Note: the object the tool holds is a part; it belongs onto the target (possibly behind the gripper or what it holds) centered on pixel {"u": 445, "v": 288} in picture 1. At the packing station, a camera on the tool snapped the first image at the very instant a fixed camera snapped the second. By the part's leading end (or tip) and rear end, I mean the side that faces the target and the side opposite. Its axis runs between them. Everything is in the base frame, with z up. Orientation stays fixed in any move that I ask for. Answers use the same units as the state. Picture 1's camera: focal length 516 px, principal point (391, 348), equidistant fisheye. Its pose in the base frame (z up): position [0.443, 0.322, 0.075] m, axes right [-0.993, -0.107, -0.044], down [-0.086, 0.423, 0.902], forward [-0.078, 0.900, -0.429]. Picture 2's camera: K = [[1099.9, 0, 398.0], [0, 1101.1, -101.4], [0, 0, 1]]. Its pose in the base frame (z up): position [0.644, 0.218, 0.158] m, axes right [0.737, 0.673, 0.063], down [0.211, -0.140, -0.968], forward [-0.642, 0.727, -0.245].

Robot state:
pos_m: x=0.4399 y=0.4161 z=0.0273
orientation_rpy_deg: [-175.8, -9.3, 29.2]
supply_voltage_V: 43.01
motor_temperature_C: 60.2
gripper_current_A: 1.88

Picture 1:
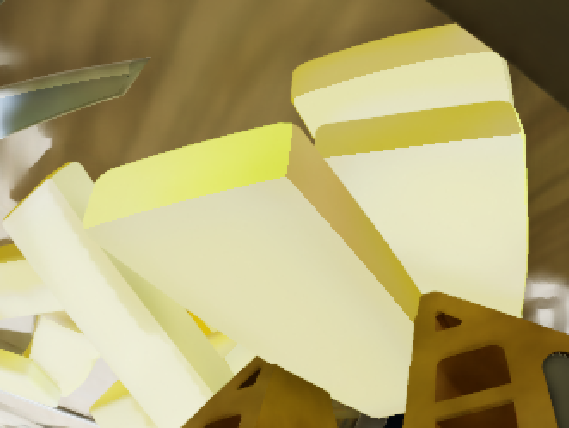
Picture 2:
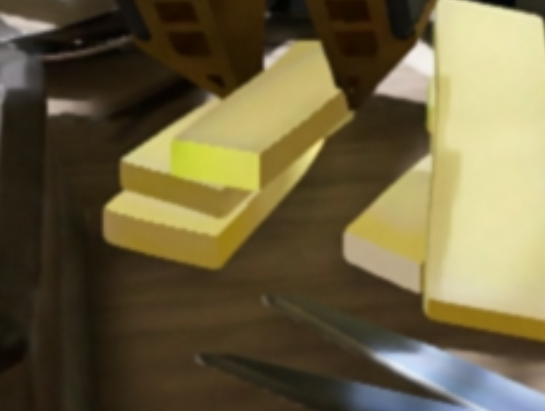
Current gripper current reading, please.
1.88 A
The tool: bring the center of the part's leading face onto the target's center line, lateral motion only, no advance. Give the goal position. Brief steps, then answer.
Now at x=0.4399 y=0.4161 z=0.0273
Move by x=-0.0208 y=0.0044 z=0.0000
x: 0.4399 - 0.0208 = 0.4191
y: 0.4161 + 0.0044 = 0.4205
z: 0.0273 + 0.0000 = 0.0273
=> x=0.4191 y=0.4205 z=0.0273
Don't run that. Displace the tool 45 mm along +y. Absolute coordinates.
x=0.4399 y=0.4611 z=0.0273
